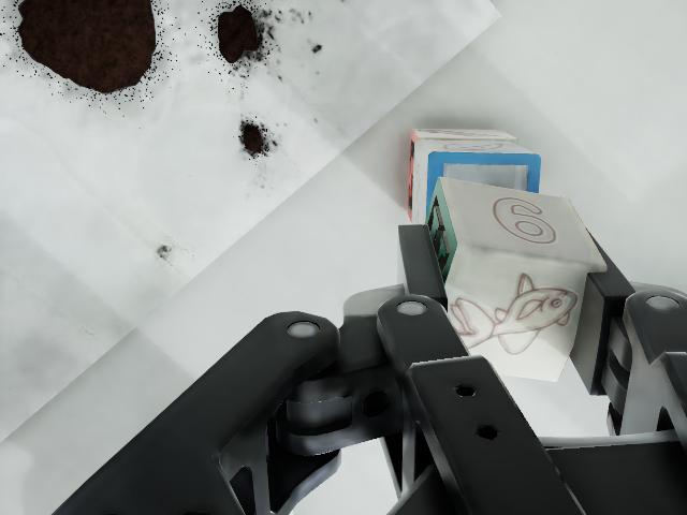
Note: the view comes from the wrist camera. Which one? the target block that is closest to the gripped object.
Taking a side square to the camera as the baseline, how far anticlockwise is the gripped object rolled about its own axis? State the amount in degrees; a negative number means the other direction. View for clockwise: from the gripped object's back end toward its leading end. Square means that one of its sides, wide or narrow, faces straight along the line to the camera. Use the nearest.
-32

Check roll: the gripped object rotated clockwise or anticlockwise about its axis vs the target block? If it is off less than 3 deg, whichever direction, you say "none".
Clockwise

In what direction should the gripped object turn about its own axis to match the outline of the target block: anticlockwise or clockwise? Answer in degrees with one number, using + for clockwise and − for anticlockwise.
-9

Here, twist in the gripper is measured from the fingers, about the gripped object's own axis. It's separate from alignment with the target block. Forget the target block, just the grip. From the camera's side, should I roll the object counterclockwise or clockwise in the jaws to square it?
counterclockwise

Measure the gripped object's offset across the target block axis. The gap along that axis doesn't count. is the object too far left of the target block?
yes

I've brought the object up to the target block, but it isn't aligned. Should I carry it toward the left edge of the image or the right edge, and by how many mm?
The right edge, 4.3 mm

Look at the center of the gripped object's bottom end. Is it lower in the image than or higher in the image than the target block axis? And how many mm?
Lower, 2.7 mm

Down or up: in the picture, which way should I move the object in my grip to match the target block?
up

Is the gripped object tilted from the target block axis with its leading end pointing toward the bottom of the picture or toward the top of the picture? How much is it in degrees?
Up, 17 deg

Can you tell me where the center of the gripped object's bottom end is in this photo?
[484, 242]

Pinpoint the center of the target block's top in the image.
[481, 207]

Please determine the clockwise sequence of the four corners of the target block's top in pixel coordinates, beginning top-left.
[428, 151], [543, 153], [533, 261], [422, 260]

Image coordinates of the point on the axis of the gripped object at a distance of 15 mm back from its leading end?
[496, 277]

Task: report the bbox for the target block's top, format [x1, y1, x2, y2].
[422, 151, 543, 261]

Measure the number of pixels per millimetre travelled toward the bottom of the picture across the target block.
3.7

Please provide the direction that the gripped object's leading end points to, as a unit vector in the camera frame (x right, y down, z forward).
[-0.02, -0.53, 0.85]

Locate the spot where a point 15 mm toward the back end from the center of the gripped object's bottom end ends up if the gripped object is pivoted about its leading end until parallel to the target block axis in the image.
[498, 259]

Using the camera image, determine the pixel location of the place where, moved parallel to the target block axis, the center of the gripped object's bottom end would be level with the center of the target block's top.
[465, 217]
